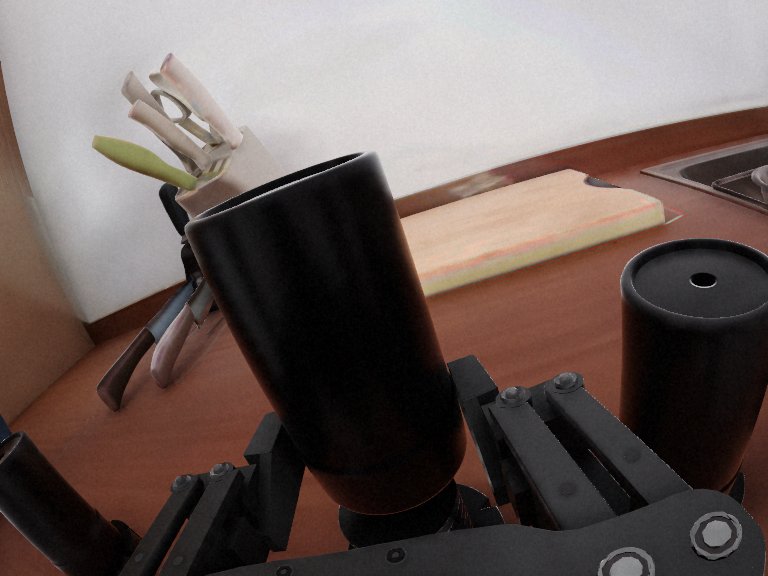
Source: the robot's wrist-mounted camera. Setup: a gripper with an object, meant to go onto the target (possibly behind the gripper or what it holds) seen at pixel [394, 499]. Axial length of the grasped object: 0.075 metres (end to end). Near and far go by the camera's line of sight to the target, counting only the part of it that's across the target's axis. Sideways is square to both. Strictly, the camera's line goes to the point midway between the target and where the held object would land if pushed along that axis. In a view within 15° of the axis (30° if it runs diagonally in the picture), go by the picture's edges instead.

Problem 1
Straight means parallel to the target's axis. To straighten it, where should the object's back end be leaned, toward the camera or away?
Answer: It should be leaned away from the camera.
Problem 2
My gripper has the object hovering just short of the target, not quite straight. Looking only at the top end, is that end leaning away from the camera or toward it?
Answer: Toward the camera.
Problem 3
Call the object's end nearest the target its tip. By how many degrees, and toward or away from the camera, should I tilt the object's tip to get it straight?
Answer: 3 degrees, toward the camera.
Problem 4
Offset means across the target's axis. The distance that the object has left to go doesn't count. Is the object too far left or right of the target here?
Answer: right
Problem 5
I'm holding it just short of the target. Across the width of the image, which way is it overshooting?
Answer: To the right.
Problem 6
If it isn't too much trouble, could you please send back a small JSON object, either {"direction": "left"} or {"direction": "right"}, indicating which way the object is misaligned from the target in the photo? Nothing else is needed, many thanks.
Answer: {"direction": "right"}
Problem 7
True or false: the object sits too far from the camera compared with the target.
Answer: True
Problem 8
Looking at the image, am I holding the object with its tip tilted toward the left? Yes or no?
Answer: Yes
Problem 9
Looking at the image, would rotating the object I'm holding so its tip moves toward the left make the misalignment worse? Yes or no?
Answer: Yes
